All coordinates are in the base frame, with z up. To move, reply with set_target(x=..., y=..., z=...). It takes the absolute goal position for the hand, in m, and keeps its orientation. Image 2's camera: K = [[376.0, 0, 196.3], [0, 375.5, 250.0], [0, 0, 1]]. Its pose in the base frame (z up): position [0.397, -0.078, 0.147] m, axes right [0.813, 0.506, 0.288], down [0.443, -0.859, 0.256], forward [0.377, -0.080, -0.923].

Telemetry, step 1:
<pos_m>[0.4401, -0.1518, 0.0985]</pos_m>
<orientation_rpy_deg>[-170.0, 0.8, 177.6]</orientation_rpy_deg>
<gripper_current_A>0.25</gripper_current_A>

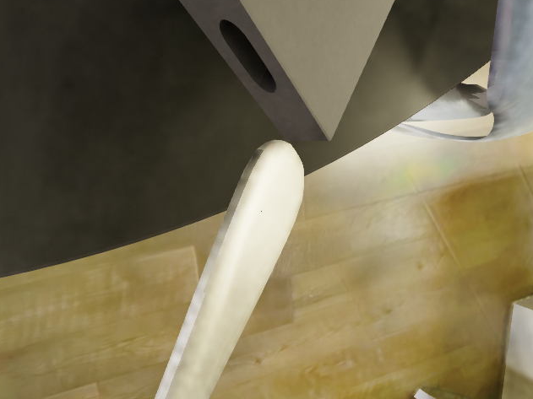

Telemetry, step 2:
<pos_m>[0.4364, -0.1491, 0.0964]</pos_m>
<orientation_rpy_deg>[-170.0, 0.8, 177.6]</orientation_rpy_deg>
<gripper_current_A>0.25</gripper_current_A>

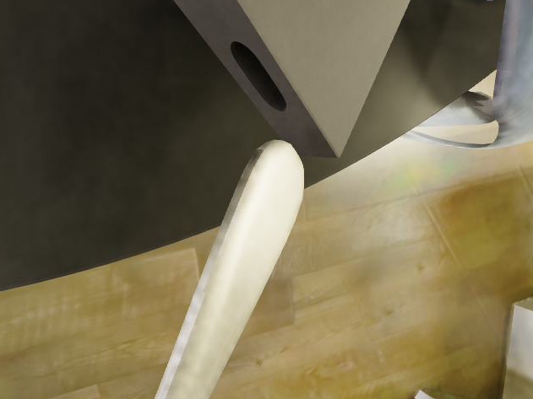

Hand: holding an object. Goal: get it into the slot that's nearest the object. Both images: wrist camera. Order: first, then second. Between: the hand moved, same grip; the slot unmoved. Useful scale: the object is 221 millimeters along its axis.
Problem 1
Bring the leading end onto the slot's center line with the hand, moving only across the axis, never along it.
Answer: set_target(x=0.4235, y=-0.1499, z=0.0930)
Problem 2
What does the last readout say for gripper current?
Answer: 0.25 A
